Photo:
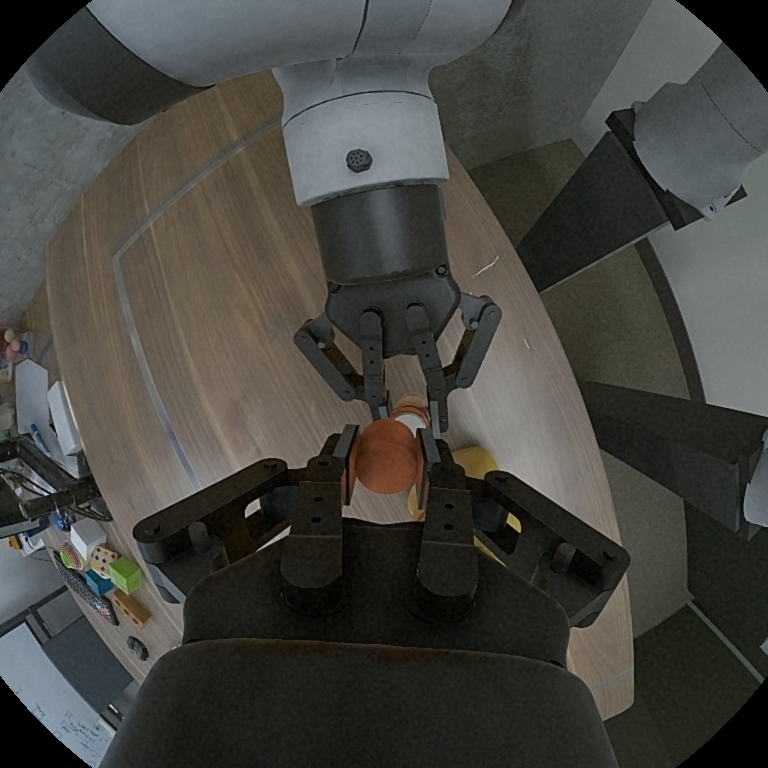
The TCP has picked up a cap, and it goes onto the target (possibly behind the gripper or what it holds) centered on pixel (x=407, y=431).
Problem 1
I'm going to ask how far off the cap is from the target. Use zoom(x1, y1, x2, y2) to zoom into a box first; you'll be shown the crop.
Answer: zoom(340, 390, 450, 500)
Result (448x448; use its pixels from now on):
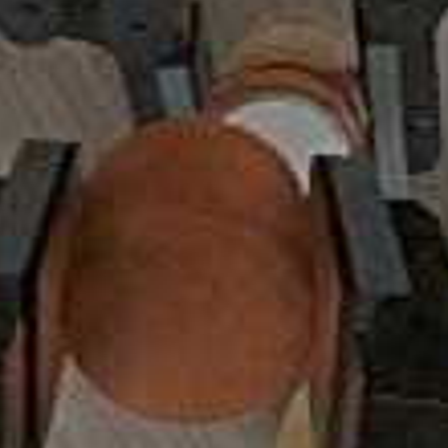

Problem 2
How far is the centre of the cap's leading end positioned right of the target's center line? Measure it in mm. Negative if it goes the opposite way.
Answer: -7.2

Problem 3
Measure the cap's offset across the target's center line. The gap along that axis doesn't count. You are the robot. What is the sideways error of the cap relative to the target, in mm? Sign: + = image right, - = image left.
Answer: -7.2 mm
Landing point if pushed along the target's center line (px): (224, 155)

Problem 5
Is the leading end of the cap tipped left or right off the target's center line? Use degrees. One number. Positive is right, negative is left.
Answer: -6

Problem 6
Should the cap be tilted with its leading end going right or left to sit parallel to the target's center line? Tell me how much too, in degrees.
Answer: Right, 6 deg

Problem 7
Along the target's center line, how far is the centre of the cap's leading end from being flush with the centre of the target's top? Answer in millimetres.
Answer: Hard to tell from nearly end-on: probably 34 to 54 mm. A side view would settle it.
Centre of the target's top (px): (273, 170)

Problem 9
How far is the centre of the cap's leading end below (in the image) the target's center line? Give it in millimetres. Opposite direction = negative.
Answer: -2.1

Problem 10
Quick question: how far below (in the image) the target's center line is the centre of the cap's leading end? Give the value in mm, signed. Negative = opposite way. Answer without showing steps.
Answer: -2.1
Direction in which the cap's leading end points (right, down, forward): [0.03, -0.26, 0.97]
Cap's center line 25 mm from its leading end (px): (188, 325)

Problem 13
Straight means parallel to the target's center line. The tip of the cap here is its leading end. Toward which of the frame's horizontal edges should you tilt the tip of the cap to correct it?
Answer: Toward the bottom edge

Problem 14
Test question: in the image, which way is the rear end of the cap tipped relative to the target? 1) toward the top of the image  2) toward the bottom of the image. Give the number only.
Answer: 2
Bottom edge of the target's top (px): (272, 245)
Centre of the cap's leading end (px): (193, 222)
